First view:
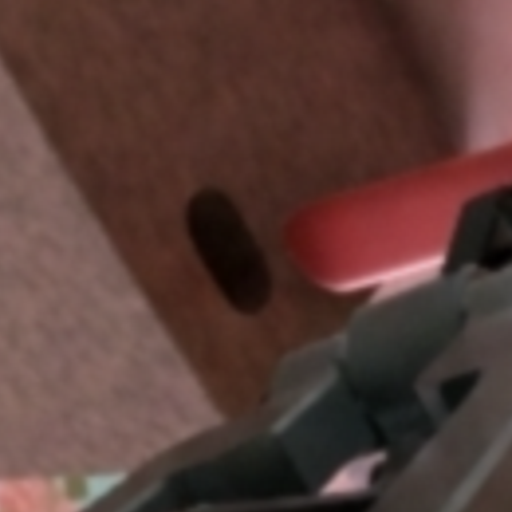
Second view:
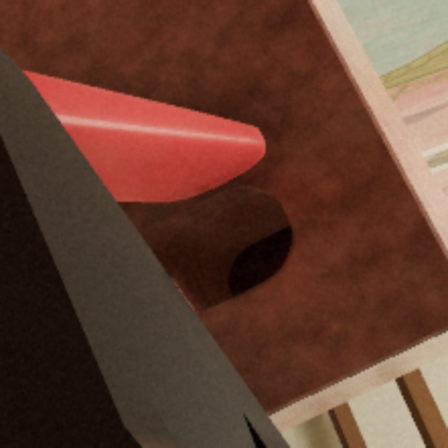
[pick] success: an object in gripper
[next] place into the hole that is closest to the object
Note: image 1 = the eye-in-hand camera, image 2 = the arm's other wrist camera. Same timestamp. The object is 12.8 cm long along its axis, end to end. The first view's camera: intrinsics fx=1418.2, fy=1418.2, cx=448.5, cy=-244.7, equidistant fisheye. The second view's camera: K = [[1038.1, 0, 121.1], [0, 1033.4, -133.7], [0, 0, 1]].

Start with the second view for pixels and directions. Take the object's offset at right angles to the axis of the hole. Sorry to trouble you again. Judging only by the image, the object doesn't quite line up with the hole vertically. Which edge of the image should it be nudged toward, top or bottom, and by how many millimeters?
Bottom, 9.5 mm
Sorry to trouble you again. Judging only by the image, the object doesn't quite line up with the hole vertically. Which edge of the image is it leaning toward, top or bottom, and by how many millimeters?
Top, 9.5 mm
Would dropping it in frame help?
Yes
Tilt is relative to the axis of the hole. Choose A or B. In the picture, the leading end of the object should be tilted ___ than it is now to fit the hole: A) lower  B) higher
A
